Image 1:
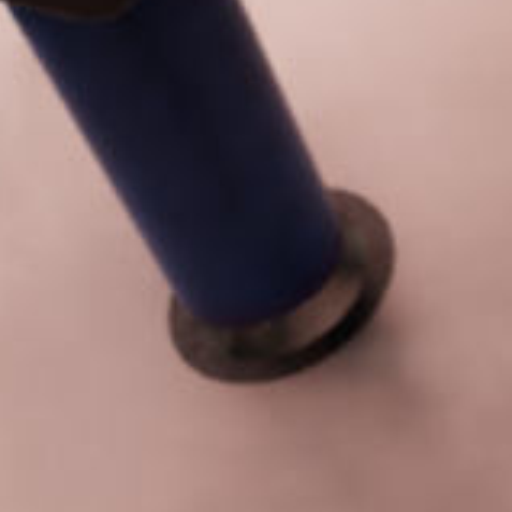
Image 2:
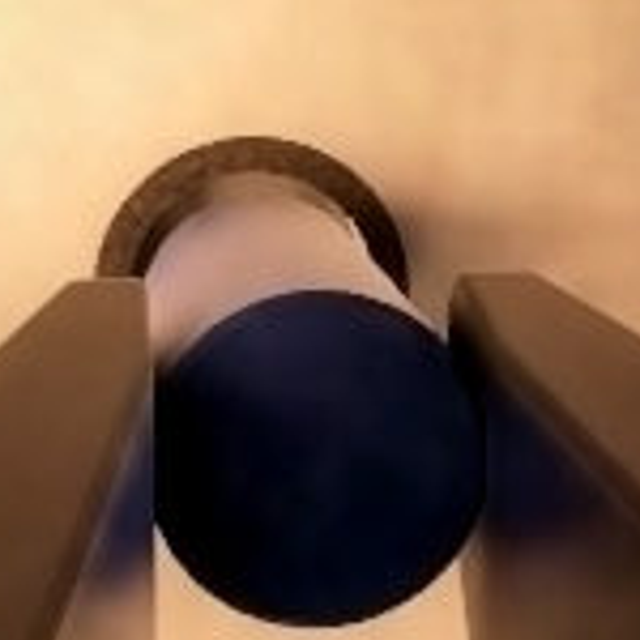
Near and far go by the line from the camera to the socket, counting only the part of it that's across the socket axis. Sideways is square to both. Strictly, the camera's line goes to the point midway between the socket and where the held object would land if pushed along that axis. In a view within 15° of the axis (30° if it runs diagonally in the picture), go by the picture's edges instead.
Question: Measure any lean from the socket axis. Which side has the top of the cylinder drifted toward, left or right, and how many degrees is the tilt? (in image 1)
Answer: Right, 5°
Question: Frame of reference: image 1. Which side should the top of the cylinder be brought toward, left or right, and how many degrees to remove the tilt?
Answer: Left, 5°
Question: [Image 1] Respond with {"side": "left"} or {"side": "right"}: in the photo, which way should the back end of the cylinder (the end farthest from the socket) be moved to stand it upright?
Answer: {"side": "left"}
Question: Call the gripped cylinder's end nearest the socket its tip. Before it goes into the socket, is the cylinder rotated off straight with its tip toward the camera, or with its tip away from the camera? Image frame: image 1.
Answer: It's rotated with its tip toward the camera.
